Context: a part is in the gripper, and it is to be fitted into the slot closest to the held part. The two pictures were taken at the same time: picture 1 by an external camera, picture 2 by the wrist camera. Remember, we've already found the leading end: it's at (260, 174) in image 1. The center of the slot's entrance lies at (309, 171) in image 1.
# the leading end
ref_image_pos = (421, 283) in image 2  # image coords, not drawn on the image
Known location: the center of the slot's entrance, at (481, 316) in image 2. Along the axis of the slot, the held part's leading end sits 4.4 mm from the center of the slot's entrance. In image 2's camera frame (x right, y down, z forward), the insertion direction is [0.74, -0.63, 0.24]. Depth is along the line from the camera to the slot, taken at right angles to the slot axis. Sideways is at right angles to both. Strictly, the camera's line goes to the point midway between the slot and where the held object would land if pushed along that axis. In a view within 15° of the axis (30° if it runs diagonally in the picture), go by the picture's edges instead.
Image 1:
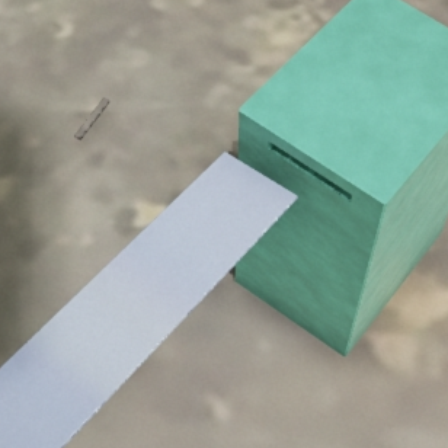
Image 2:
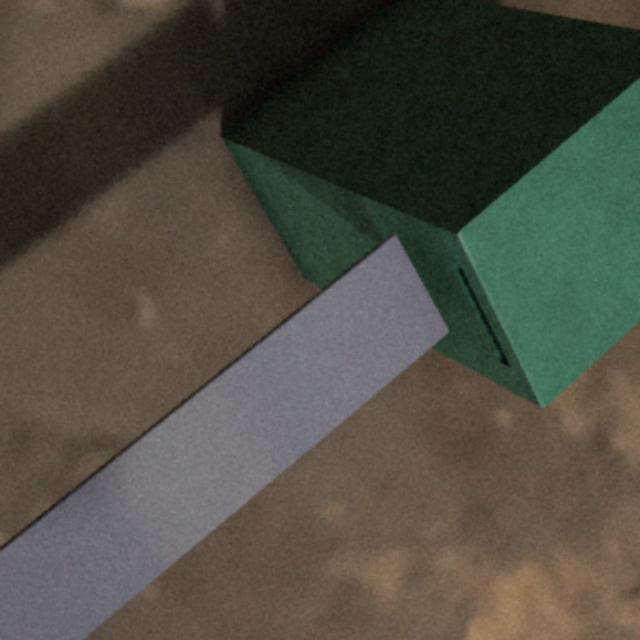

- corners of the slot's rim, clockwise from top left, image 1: (268, 140), (352, 195), (350, 202), (267, 148)
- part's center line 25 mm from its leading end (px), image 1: (182, 254)
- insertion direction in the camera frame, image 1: [0.55, -0.66, 0.51]
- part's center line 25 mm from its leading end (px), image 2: (299, 383)
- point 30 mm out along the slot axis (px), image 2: (340, 440)
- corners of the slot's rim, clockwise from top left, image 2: (450, 262), (461, 267), (511, 368), (500, 362)
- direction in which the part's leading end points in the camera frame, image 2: [0.75, -0.61, 0.25]
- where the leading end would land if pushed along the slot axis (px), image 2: (442, 265)
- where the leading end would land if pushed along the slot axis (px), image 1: (273, 161)

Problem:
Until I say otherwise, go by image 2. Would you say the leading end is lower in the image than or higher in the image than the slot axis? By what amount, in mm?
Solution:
10.0 mm higher

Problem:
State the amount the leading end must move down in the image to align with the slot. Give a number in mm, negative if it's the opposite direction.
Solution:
10.0

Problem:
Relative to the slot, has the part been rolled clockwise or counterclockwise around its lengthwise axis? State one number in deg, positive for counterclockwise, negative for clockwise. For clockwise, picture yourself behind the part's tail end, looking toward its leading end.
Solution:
5

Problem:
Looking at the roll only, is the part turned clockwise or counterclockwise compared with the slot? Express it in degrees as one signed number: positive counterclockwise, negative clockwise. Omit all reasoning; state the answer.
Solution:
5

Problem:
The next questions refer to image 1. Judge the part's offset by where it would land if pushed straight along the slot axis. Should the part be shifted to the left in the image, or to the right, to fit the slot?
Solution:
It should be shifted to the right.

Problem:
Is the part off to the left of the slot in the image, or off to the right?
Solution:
It's off to the left.
